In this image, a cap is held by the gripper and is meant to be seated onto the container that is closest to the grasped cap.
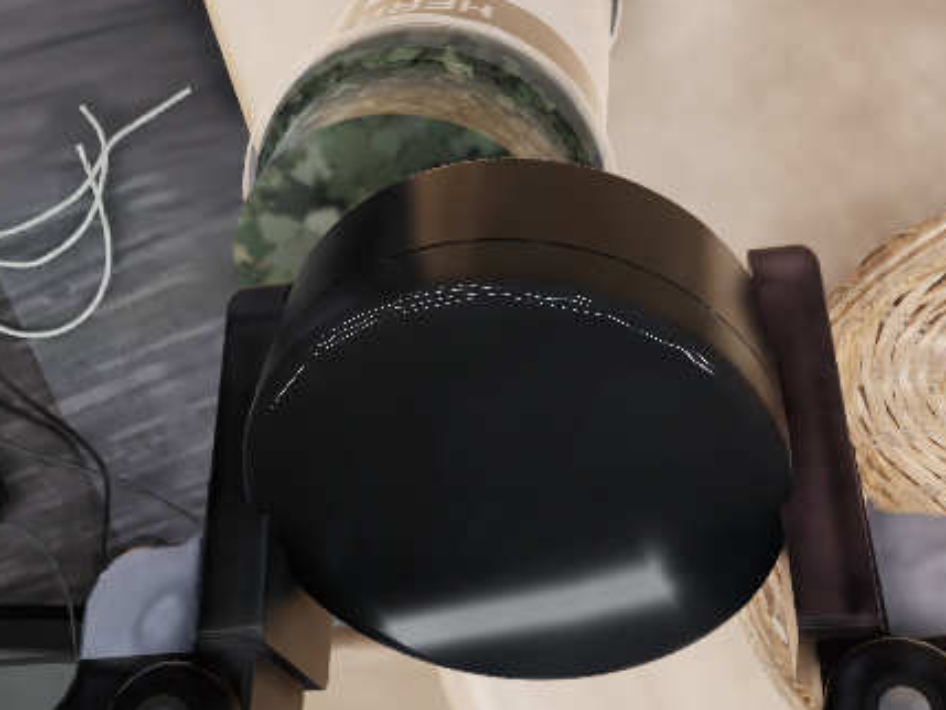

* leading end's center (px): (524, 366)
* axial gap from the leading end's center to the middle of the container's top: 2.06 cm
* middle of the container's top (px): (404, 276)
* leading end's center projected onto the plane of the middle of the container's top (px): (537, 270)
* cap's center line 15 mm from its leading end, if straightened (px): (512, 454)

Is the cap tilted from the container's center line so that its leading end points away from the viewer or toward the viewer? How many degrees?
toward, 7°
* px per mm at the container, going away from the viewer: 7.4

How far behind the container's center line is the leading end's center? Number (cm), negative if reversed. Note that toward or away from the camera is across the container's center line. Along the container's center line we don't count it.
-0.47

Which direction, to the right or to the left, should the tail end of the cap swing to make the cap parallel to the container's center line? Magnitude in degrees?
left, 2°

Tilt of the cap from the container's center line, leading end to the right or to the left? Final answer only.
left
